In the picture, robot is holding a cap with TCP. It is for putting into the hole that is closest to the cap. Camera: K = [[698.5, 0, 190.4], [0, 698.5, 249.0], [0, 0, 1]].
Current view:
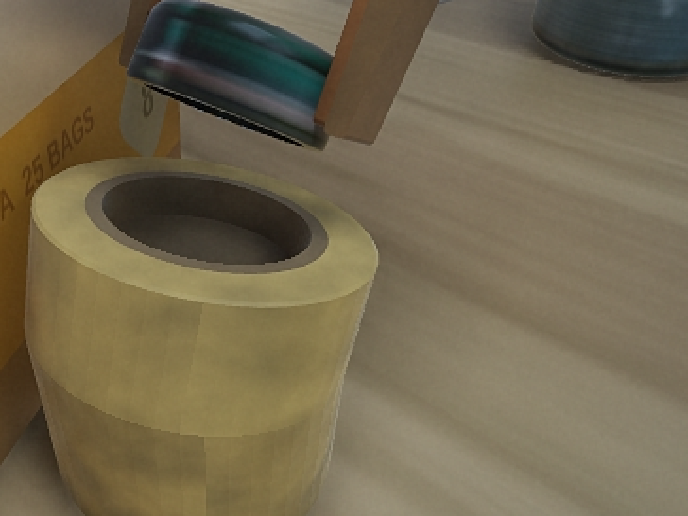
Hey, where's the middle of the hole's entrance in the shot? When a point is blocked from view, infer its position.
(207, 215)
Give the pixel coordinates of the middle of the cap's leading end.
(223, 115)
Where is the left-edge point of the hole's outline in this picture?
(103, 196)
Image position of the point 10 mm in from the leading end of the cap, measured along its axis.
(242, 66)
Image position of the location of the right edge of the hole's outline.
(311, 233)
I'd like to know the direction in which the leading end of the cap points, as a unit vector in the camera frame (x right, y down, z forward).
[-0.36, 0.92, 0.15]
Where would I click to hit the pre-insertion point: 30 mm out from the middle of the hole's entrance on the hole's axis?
(233, 71)
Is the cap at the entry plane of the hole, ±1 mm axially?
No
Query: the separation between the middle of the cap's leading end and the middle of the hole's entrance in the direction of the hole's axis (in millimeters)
21.0
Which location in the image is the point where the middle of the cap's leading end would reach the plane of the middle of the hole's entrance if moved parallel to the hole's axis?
(206, 213)
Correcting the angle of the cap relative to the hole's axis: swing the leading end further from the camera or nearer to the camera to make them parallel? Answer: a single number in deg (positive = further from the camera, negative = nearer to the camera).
17
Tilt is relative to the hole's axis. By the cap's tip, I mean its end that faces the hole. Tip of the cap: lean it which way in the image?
Right
